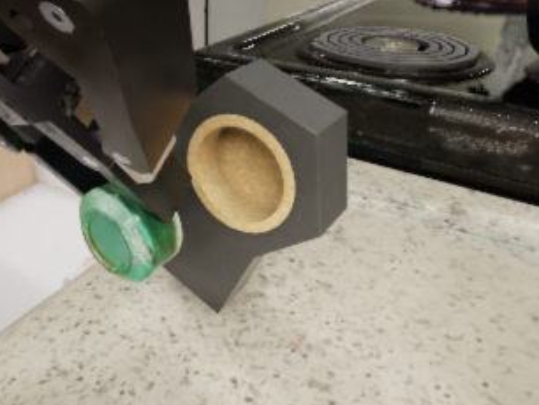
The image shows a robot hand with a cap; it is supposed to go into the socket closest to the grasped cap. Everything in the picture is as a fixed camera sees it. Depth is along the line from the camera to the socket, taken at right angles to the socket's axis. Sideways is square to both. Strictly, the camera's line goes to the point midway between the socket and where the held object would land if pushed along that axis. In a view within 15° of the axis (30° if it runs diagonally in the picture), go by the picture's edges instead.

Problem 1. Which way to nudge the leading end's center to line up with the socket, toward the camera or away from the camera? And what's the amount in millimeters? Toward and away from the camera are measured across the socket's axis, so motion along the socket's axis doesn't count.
Toward, 29 mm

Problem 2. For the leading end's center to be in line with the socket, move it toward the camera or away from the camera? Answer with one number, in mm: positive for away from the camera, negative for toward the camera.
-29

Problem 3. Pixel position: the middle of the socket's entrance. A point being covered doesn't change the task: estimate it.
[237, 176]

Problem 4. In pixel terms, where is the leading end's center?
[147, 217]

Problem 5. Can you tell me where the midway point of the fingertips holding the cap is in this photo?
[138, 190]

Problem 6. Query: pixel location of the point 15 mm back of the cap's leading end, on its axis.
[120, 234]

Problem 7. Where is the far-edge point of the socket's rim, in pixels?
[206, 196]

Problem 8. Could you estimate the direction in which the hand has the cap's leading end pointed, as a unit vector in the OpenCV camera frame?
[0.63, -0.45, 0.64]

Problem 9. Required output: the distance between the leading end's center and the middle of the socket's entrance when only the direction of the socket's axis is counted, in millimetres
27 mm

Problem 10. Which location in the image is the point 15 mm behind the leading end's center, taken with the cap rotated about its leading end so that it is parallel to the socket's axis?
[121, 234]

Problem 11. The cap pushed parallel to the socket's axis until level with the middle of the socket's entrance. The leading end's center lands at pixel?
[186, 190]
